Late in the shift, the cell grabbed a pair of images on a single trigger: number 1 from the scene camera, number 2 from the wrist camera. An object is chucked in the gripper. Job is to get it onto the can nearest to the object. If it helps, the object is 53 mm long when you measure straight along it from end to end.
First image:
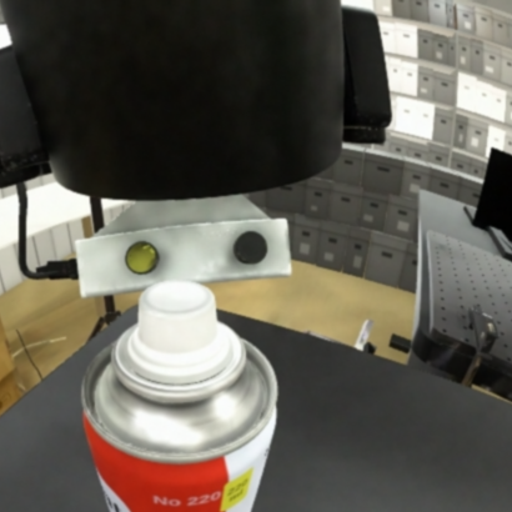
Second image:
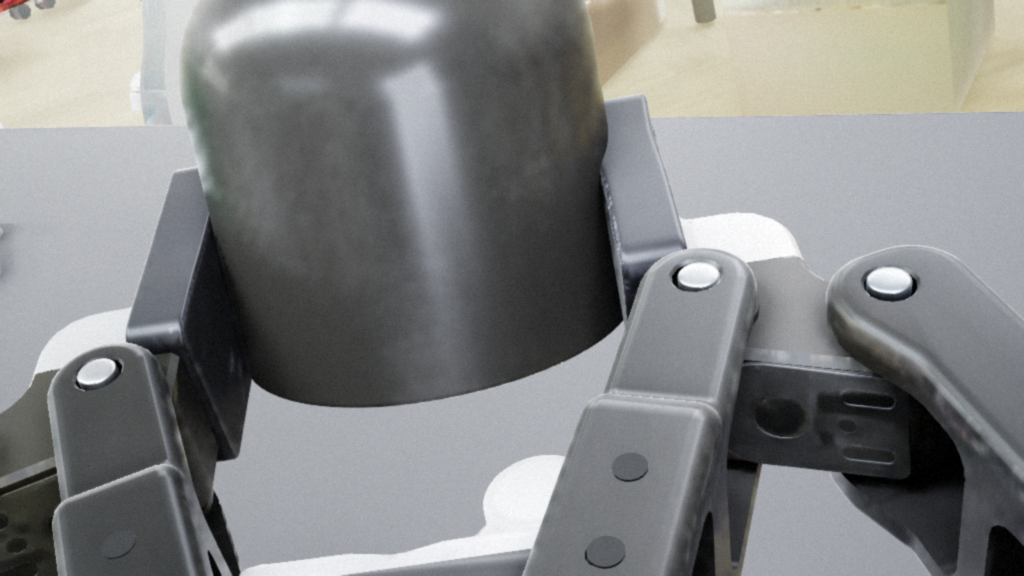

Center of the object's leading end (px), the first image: (194,138)
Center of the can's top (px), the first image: (177,295)
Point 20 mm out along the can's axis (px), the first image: (173,205)
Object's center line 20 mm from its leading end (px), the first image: (178,33)
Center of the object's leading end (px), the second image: (440,321)
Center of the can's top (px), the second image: (534,489)
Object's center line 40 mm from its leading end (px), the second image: (381,25)
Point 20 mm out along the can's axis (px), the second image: (499,384)
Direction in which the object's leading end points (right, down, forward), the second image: [0.17, 0.93, 0.33]
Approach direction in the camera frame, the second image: [0.26, 0.82, 0.51]
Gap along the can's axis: 33.1 mm
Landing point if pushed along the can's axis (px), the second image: (504,499)
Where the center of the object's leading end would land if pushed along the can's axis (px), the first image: (198,293)

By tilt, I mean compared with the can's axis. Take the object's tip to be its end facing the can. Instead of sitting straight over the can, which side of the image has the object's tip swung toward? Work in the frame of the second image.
Left

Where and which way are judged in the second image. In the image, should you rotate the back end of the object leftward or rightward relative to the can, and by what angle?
Leftward, 8°

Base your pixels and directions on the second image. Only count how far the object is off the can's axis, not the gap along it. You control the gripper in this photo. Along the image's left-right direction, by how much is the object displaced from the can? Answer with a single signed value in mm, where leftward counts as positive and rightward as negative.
+4.7 mm

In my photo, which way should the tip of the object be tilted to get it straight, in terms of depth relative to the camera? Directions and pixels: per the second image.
Away from the camera

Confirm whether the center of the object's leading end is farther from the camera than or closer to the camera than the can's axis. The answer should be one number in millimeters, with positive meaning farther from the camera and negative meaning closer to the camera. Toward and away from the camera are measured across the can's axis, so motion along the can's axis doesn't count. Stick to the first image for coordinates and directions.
+1.0
